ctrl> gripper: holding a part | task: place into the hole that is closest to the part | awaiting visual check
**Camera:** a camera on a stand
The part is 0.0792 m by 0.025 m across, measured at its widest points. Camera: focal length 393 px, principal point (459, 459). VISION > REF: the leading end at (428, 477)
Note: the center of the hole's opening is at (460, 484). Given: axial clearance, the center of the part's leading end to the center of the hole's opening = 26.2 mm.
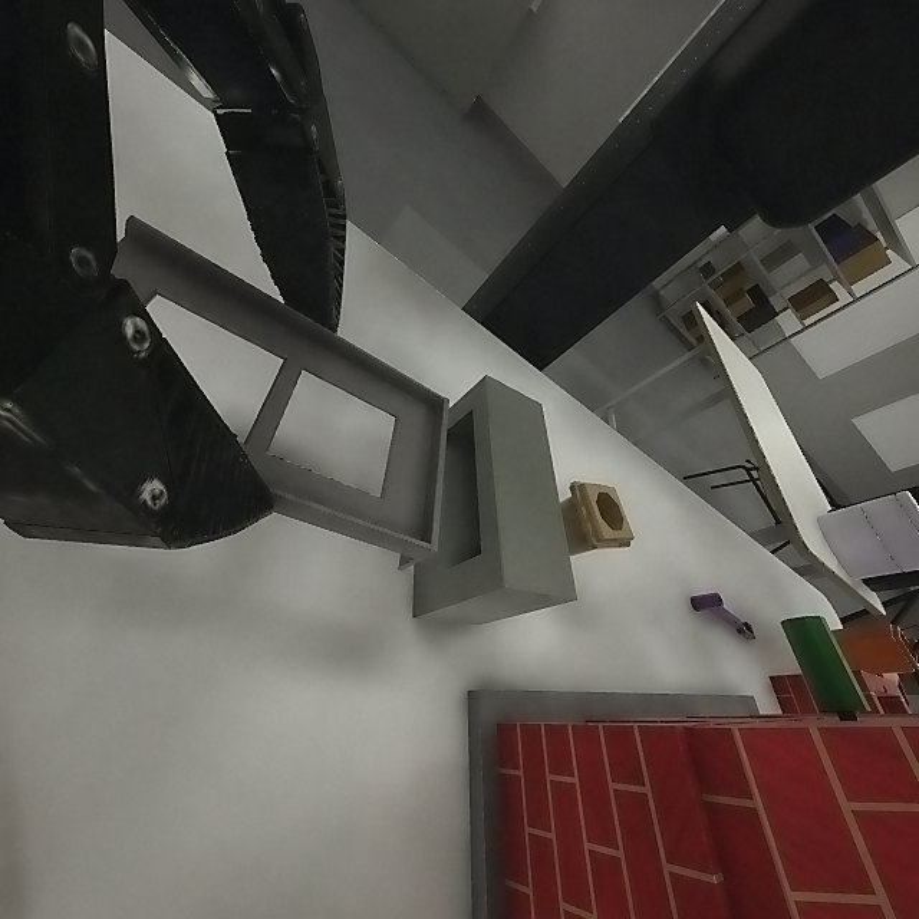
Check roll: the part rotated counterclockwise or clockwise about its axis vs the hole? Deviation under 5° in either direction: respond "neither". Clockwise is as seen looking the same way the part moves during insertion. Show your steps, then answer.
Across its leading end, its midline runs from (419, 562) to (435, 412)
Matched to the hole, that would run from (417, 563) to (436, 411)
So it's rolled about 1° counterclockwise
Answer: neither
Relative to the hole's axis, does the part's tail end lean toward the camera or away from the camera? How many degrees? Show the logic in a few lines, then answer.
If it were straight, the part would be seen about 62° from end-on
It's seen about 65° from end-on
Its tail end leans 65 - 62 = 3° away from the camera, so its leading end points toward the camera
Answer: Away, 3°
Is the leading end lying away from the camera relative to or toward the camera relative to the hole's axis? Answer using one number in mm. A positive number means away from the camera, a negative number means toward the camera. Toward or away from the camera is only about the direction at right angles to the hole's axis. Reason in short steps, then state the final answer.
Leading end at (428, 477), hole at (460, 484)
Gap along the axis ≈ 26.2 mm
Pushed straight in, it lands at (474, 492)
Its miss has a component of 16.1 px toward the camera
Scale that way ≈ 1.12 px/mm
Offset = 16.1 / 1.12 = 14.4 mm
Answer: -14.4
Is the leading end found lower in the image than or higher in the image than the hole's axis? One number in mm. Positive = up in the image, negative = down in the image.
-1.7
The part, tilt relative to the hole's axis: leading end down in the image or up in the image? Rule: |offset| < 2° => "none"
Down
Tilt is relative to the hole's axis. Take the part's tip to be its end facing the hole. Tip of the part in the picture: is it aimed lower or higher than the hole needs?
lower
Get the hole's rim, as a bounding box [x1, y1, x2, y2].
[444, 408, 481, 569]
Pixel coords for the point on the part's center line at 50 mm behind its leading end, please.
(320, 428)
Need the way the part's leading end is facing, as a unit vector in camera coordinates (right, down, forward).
[0.79, 0.40, 0.47]
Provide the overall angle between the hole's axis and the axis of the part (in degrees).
6°
